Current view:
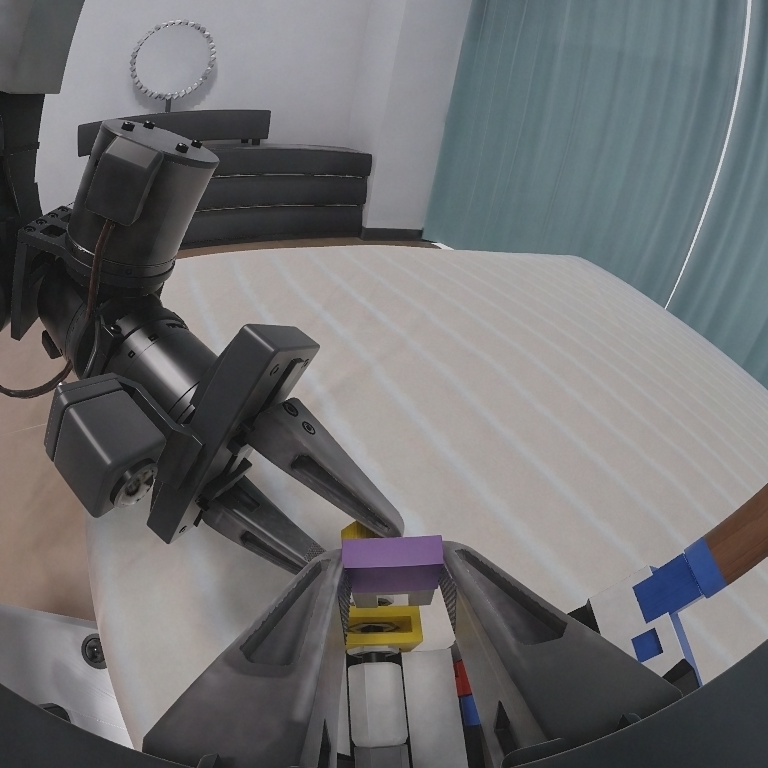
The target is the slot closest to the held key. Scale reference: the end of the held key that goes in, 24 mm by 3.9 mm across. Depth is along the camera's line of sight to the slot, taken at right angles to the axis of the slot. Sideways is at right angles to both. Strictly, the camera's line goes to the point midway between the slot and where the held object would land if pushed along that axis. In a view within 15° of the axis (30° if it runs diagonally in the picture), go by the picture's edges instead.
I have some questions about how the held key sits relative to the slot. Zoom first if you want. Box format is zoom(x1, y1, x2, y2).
zoom(310, 520, 510, 720)
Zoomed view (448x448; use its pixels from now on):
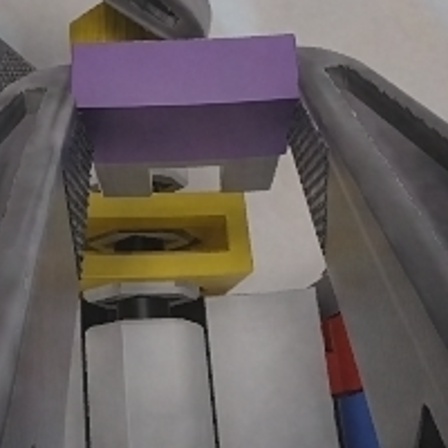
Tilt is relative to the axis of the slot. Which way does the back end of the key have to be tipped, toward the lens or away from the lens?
Away from the lens
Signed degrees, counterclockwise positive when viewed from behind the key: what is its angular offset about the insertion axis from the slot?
-2
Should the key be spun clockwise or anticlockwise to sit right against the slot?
anticlockwise
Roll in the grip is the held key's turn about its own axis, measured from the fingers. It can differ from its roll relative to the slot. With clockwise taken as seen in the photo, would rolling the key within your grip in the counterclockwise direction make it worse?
No
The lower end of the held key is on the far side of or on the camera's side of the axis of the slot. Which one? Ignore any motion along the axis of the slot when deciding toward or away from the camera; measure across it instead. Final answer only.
Far side
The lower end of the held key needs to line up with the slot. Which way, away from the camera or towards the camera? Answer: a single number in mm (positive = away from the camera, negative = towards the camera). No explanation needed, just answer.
-4.0
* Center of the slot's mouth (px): (152, 235)
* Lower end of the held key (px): (186, 189)
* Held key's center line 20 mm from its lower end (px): (185, 144)
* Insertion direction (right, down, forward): [-0.17, 0.78, 0.60]
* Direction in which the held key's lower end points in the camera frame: [0.02, 0.78, 0.63]
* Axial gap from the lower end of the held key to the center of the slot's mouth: 15.7 mm
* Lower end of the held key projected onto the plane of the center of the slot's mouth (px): (167, 218)
